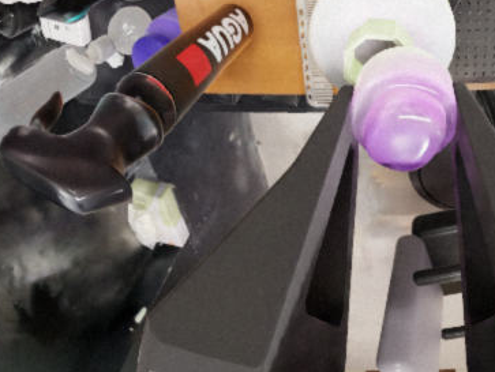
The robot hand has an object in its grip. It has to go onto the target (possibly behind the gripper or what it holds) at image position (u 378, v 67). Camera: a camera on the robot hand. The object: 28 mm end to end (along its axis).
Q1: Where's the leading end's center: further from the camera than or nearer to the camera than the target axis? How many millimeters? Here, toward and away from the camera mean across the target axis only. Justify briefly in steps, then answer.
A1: Leading end at (404, 89), target at (378, 67)
Gap along the axis ≈ 7.2 mm
Pushed straight on, it lands at (404, 77)
Its miss has a component of 8.5 px further from the camera
Scale that way ≈ 2.95 px/mm
Offset = 8.5 / 2.95 = 2.9 mm
Answer: 2.9 mm further
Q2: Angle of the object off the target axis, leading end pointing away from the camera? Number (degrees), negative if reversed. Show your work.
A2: If it were straight, the object would be seen about 29° from end-on
It's seen about 29° from end-on
Its back end leans 29 - 29 = 0°
Answer: 0
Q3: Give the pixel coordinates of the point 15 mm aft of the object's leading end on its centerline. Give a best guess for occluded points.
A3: (403, 117)
